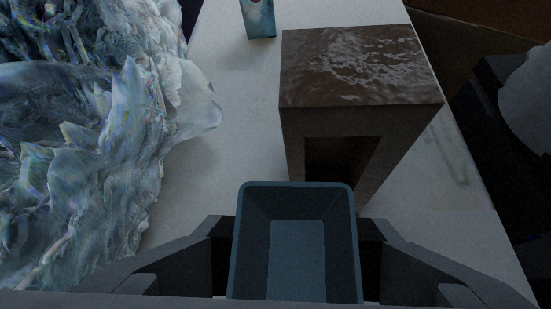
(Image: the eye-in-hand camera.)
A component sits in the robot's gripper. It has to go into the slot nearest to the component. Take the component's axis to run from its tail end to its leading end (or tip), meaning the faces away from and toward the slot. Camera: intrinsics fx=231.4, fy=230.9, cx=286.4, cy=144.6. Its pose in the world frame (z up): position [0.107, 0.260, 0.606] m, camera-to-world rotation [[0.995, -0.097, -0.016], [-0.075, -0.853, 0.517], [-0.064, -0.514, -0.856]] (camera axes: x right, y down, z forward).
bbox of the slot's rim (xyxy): [304, 135, 382, 193]
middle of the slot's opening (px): (334, 171)
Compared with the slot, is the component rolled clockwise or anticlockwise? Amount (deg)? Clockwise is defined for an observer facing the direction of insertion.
1 deg clockwise
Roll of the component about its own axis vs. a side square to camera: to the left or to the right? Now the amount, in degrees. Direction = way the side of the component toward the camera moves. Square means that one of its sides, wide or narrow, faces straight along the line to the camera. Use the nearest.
1 deg left
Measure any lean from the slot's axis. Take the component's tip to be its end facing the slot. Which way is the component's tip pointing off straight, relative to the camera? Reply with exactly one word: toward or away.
toward
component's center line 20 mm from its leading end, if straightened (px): (296, 261)
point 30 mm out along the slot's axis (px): (339, 230)
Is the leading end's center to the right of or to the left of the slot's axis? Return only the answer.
left
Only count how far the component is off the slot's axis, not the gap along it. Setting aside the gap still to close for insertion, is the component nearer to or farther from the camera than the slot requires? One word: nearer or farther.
nearer
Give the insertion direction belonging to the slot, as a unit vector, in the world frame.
[0.09, 1.00, 0.00]
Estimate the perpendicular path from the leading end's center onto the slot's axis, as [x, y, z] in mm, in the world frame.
[19.3, -1.8, -22.5]
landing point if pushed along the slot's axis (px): (296, 151)
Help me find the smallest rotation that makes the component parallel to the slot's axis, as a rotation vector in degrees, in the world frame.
[-6, 1, 1]
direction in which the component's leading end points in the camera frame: [0.03, -0.90, 0.43]
